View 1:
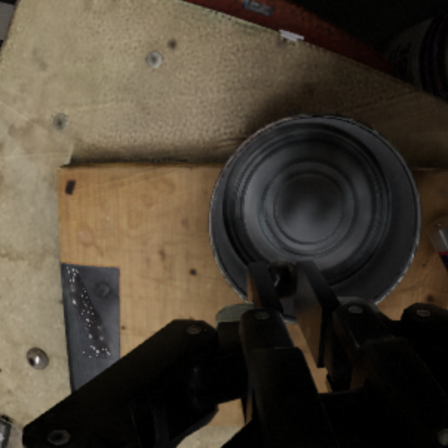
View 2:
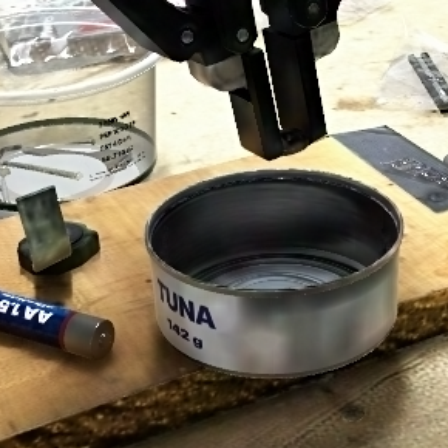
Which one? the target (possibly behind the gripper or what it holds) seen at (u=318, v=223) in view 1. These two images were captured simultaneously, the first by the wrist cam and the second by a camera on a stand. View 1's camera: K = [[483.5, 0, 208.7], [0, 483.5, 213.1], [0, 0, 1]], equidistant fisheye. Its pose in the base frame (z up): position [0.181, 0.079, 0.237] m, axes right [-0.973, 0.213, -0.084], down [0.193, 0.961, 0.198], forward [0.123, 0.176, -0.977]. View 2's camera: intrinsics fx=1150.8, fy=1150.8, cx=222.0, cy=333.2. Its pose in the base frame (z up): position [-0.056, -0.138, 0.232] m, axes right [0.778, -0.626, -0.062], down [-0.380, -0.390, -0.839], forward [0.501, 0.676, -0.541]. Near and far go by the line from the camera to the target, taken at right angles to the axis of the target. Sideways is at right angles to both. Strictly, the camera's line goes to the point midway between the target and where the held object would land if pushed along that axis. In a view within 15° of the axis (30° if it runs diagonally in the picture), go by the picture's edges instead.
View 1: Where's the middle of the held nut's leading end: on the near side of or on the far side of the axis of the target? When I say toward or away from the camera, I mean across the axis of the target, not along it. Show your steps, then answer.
View 1: leading end at (279, 278), target at (318, 223)
View 2: leading end at (287, 146), target at (273, 225)
Let g be the gap along the axis, d the offset away from view 1's camera, and s the offset to the right in view 1
s ≈ -20.5 mm
In view 1 it looks 9.7 mm out along the axis: 0.26 g + 0.94 d + 0.2 s = 9.7
In view 2 it looks 26.2 mm out along the axis: 0.89 g + 0.3 d - 0.35 s = 26.2
Solving: g = 18.1 mm, d = 9.7 mm
So: Far side
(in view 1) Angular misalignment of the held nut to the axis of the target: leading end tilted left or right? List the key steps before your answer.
Leading end at (279, 278)
10 mm back along its center line: (284, 290)
If it were straight, that would be at (281, 288)
The difference has a component of 2.5 px right
At about 2.93 px/mm, that's 2.5 / 2.93 = 0.9 mm
Its rear end leans asin(0.9 / 10) = 5° that way, so its leading end points left
So: Left
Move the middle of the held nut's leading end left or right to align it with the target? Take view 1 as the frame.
Right
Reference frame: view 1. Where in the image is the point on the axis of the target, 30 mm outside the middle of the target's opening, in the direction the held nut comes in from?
(330, 243)
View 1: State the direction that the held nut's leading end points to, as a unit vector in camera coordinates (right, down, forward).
[-0.03, -0.25, 0.97]
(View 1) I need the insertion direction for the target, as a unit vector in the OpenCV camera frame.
[0.08, -0.20, 0.98]
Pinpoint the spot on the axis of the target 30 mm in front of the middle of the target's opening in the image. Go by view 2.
(269, 141)
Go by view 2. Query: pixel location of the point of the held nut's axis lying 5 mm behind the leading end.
(285, 133)
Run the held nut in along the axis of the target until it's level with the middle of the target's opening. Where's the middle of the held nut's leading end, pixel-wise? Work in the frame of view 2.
(289, 195)
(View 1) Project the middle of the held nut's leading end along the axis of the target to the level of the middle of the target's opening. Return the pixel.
(277, 263)
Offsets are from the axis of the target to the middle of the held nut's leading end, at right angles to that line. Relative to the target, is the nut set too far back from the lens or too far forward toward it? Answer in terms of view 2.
Too far back from the lens, 21.9 mm.
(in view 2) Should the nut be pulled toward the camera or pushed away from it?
pulled
